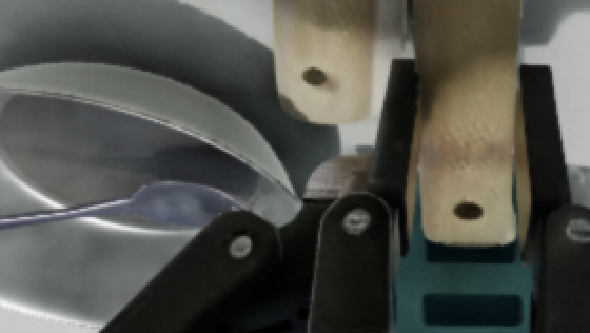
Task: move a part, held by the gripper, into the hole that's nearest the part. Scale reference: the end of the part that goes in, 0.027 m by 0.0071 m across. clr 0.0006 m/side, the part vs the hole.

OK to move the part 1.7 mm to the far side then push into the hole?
Not yet. That move goes the wrong way. Swing the part's rear end 2 deg to the near side, pivoting on its leading end. Shift the part 1.7 mm to the near side. Then push it straight in.
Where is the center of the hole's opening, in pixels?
(471, 249)
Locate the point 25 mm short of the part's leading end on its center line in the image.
(470, 187)
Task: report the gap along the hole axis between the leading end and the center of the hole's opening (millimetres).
3.0
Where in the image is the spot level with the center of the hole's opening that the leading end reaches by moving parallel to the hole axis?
(470, 243)
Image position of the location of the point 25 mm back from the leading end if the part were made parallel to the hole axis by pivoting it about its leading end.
(470, 190)
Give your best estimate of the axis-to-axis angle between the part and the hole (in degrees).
2
